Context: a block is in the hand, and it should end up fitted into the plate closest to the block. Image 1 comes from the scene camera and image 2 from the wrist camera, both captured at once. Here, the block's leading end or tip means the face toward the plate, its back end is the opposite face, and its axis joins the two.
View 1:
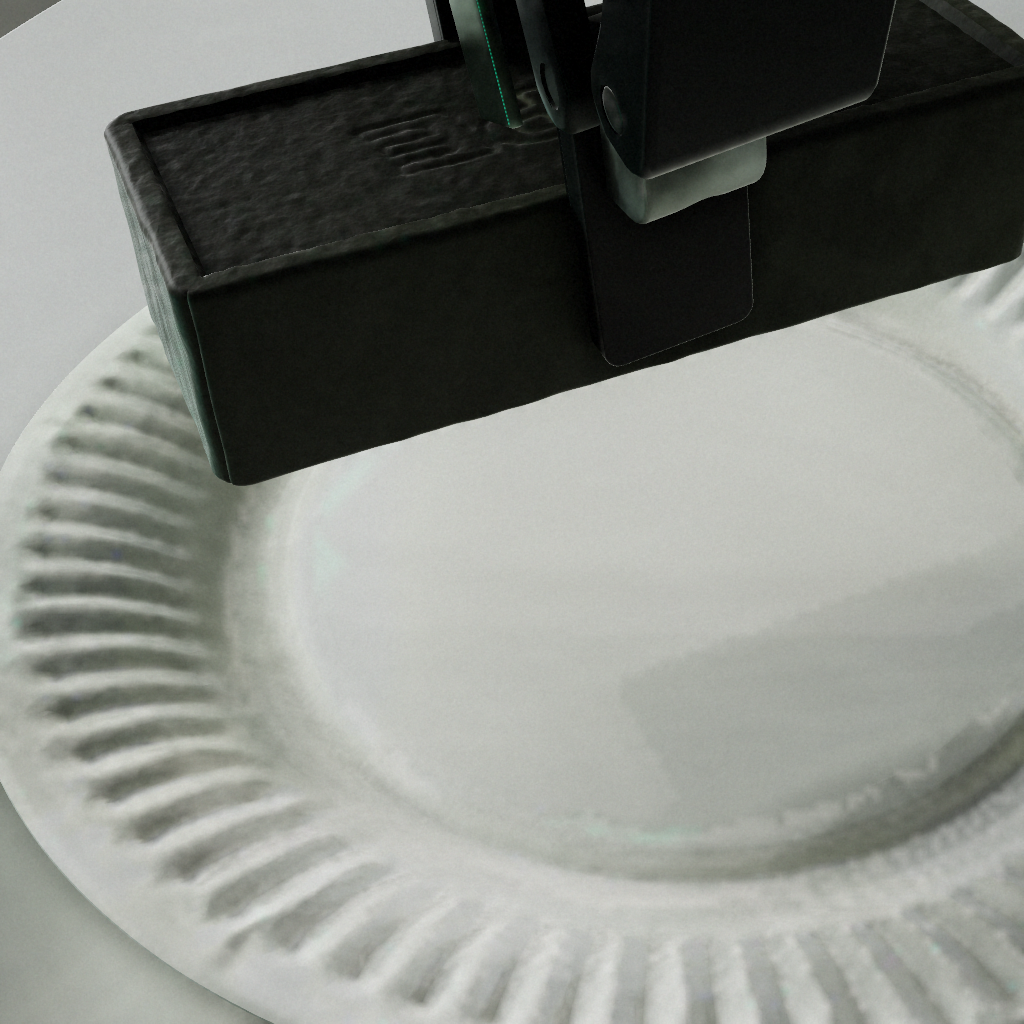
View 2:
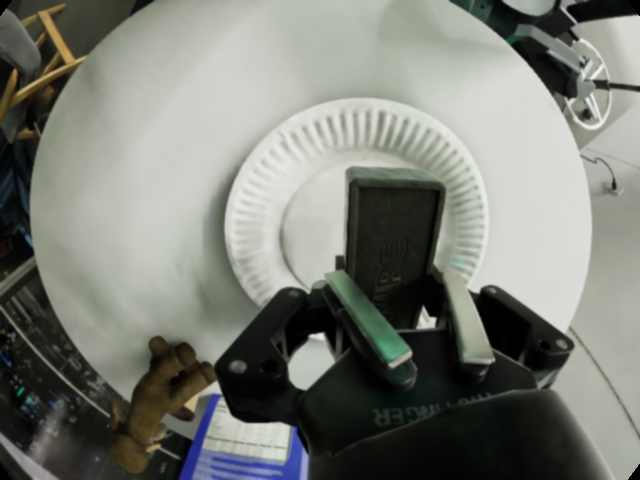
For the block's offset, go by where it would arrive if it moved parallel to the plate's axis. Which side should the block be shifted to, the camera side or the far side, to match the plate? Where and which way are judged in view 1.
The far side, 3 mm.
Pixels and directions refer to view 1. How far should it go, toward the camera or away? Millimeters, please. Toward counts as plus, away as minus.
-3 mm
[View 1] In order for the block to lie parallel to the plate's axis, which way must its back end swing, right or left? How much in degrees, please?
0°
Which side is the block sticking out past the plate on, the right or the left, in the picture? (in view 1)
left
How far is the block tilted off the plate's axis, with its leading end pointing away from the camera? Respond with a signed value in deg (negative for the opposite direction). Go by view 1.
0
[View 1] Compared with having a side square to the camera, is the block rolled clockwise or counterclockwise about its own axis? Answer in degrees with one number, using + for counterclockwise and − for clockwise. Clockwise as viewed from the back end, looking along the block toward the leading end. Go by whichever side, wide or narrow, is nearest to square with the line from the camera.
23
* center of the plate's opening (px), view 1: [649, 467]
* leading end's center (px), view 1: [585, 279]
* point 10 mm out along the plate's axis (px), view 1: [649, 422]
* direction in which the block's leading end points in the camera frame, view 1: [0.05, 0.73, 0.69]
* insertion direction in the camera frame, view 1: [0.05, 0.73, 0.69]
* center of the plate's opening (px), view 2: [368, 246]
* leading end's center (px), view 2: [379, 261]
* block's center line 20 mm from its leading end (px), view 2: [384, 279]
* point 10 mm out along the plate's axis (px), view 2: [370, 252]
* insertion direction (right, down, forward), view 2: [0.04, -0.45, 0.89]
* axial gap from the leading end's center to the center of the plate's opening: 41 mm
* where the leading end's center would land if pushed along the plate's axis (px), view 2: [371, 234]
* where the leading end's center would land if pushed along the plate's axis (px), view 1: [588, 480]
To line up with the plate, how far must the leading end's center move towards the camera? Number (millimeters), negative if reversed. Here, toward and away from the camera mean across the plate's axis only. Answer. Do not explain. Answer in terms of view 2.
-10
